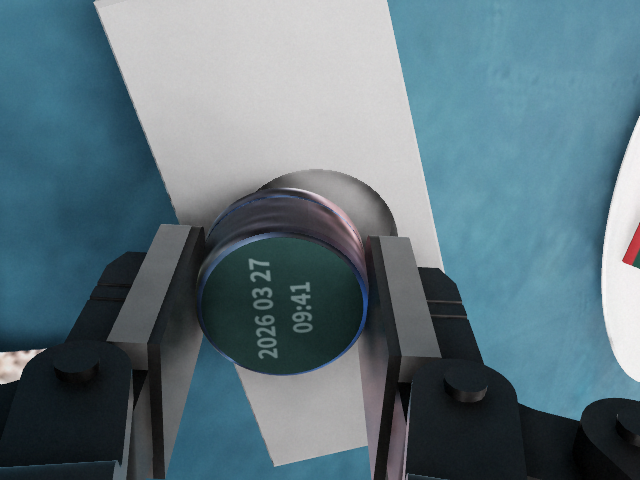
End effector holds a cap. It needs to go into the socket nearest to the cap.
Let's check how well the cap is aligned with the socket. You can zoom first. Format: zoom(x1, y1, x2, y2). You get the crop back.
zoom(50, 70, 400, 420)
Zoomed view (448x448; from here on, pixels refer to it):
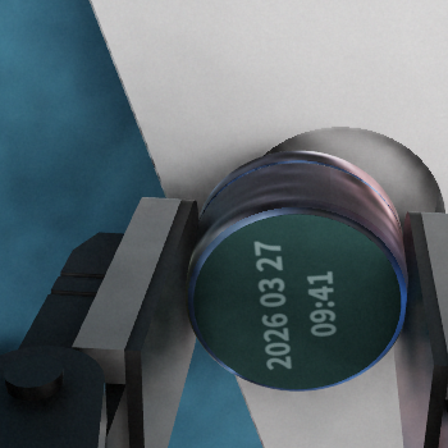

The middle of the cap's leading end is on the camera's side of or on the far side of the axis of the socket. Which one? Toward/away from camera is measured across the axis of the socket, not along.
Far side

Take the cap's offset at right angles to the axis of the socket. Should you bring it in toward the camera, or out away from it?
In toward the camera
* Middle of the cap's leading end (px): (299, 244)
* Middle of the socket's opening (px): (339, 226)
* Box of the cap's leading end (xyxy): [195, 150, 401, 329]
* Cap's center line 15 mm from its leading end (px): (297, 303)
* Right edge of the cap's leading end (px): (402, 240)
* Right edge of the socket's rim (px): (445, 222)
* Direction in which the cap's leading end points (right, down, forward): [-0.03, -0.47, 0.88]
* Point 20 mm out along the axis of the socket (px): (345, 303)
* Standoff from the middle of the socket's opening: 2.1 mm
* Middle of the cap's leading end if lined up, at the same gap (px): (339, 233)
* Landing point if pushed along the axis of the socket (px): (299, 237)
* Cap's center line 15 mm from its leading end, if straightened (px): (299, 302)
